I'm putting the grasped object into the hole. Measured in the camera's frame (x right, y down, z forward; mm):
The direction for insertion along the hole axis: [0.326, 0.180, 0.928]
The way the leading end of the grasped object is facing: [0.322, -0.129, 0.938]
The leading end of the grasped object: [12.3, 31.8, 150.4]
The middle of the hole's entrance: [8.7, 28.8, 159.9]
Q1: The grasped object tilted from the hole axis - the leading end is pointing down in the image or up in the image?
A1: Up
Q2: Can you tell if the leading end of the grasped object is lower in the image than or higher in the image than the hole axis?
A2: Lower
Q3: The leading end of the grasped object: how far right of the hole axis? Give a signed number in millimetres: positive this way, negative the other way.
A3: 6.3
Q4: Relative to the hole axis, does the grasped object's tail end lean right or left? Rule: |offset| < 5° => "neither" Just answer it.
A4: neither
